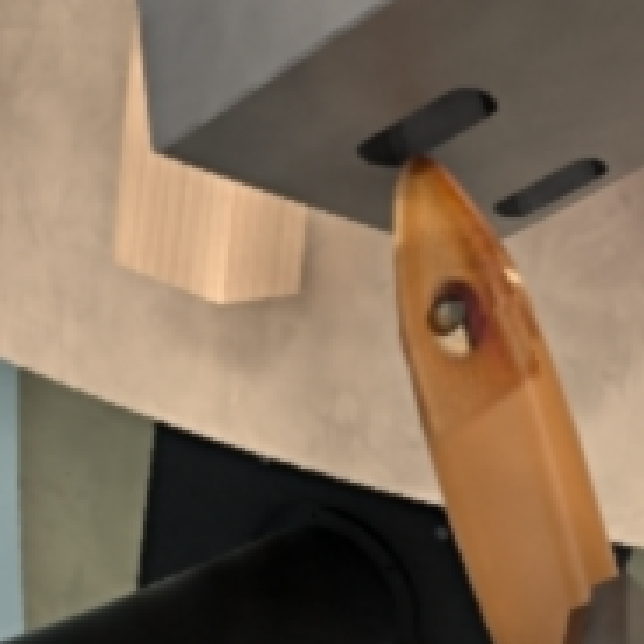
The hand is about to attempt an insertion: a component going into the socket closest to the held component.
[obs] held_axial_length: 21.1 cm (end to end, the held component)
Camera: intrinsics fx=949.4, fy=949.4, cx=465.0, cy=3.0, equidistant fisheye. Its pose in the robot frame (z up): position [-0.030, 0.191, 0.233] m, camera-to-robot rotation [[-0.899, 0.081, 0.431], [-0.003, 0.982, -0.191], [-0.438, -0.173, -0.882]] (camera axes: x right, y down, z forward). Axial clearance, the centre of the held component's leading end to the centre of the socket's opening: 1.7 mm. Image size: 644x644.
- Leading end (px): (416, 157)
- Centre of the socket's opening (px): (427, 129)
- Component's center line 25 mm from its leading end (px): (453, 283)
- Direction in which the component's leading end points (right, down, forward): [-0.25, -0.63, 0.73]
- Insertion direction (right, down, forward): [-0.27, -0.78, 0.56]
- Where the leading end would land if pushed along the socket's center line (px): (414, 148)
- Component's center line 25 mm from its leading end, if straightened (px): (458, 298)
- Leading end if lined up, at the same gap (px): (429, 138)
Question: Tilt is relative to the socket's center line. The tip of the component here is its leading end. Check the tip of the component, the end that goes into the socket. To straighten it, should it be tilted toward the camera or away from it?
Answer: Toward the camera
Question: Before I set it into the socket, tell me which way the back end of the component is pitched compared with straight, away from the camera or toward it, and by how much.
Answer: Toward the camera by 13°
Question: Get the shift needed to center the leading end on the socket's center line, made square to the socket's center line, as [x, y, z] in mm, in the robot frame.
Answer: [-4.1, -2.9, 3.2]
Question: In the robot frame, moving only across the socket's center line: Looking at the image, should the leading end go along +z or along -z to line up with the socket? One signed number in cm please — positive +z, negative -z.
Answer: 0.32
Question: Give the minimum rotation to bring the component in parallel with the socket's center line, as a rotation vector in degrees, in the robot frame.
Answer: [-11, -4, -6]
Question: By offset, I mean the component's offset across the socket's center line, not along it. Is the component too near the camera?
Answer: No
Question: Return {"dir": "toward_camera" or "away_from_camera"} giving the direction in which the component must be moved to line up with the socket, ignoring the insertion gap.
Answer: {"dir": "toward_camera"}
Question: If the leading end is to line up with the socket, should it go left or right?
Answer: Right
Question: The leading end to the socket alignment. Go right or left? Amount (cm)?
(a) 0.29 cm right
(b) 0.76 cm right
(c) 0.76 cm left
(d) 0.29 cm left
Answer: a
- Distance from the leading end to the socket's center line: 0.59 cm
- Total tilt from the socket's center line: 13°
